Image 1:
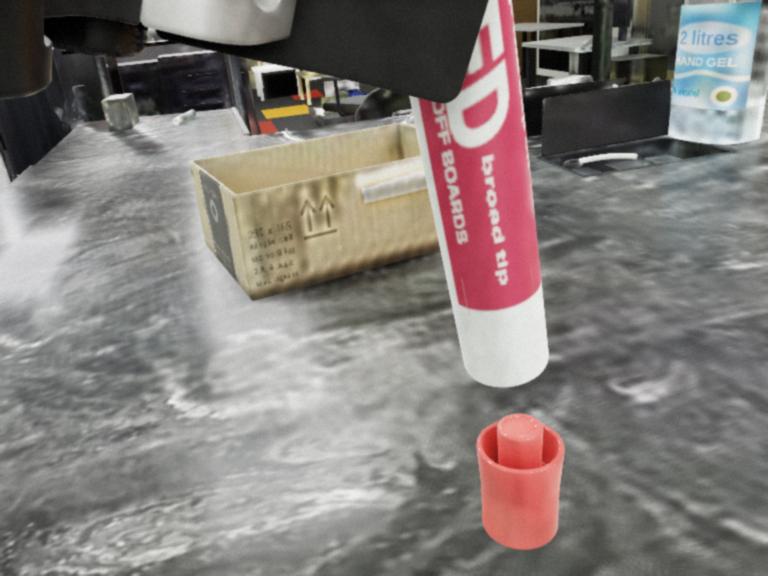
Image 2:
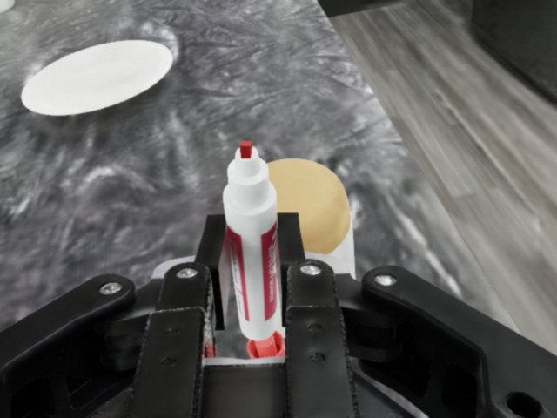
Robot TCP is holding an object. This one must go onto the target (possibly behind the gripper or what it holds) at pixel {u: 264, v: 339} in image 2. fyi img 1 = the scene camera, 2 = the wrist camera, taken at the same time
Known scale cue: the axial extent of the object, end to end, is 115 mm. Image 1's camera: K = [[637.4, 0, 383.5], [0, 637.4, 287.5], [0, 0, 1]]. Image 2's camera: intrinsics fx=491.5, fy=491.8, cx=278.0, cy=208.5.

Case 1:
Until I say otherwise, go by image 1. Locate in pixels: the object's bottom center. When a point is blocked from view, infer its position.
(506, 360)
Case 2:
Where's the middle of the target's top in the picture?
(519, 425)
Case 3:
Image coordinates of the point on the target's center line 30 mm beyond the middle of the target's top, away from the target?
(520, 299)
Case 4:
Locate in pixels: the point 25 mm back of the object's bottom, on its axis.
(490, 256)
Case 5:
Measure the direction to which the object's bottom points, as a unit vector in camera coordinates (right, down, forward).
[0.22, 0.81, 0.54]
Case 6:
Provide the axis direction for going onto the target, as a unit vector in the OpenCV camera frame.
[0.08, 0.91, 0.41]
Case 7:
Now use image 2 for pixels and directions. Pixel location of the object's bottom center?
(258, 324)
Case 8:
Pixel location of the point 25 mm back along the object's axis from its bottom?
(256, 298)
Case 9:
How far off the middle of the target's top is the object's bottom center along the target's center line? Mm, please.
16.9 mm
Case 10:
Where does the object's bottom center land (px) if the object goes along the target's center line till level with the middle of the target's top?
(264, 344)
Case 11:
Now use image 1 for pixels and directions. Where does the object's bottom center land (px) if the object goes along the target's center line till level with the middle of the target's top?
(506, 428)
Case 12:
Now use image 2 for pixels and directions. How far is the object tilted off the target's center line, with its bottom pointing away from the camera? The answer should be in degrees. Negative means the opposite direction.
11
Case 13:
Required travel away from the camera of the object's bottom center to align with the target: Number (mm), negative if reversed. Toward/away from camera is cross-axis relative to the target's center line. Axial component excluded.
3.0
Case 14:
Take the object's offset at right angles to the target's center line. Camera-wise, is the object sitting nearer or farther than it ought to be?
nearer
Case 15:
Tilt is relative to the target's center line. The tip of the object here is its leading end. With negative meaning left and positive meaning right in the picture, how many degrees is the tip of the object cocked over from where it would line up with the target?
-5°
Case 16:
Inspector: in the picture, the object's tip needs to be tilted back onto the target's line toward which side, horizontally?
Right
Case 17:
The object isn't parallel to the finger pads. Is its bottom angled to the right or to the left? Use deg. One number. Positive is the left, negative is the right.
0
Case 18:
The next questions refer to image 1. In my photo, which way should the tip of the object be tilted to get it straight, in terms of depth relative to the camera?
Toward the camera
